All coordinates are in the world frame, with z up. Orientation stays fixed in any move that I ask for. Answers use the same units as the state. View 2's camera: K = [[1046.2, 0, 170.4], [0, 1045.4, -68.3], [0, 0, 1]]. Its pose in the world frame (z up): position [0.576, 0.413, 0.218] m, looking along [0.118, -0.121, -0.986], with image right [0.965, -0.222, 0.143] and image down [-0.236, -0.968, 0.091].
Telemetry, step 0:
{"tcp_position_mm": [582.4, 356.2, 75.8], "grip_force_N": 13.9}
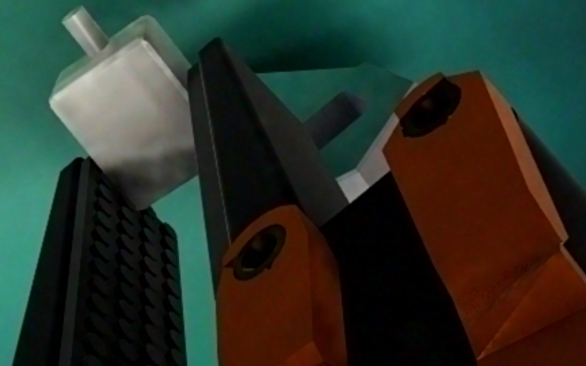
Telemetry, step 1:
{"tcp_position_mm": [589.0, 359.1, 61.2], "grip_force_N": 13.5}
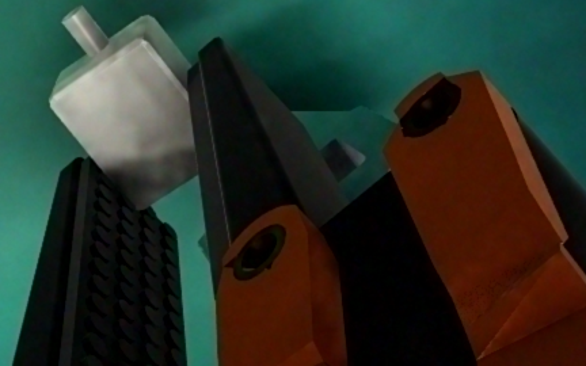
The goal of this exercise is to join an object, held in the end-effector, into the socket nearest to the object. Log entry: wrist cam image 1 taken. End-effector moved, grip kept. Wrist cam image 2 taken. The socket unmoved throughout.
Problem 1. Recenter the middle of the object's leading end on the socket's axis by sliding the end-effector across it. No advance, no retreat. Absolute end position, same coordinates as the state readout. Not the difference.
[599.8, 363.9, 59.9]
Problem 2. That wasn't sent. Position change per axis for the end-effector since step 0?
[6.6, 2.9, -14.6]
